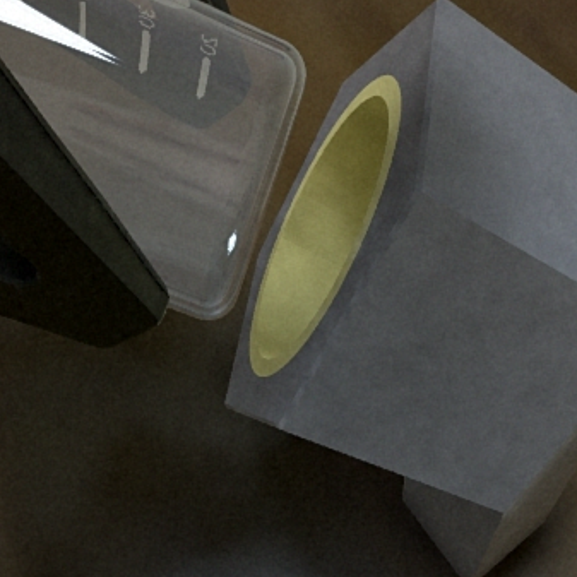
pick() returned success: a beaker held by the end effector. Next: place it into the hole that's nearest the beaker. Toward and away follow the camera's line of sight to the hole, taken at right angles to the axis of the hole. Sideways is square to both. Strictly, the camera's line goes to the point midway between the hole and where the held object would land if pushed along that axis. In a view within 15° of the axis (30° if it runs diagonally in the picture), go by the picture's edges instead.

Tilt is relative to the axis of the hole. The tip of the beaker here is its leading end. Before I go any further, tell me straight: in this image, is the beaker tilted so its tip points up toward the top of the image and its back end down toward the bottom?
Yes

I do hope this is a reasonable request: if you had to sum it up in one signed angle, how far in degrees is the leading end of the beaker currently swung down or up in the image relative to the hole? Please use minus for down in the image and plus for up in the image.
+5°

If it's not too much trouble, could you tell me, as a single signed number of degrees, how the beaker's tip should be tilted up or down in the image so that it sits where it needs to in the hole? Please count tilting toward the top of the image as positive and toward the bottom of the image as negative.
-5°

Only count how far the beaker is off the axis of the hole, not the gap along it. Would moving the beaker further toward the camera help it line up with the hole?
No

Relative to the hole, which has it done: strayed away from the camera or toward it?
toward

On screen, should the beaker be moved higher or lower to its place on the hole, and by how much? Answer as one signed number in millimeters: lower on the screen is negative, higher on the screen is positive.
-1.1 mm

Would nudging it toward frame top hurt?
Yes

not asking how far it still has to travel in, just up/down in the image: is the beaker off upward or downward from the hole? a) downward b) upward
b

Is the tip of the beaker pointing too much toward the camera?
Yes

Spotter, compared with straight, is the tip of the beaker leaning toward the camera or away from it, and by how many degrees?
Toward the camera, 11°
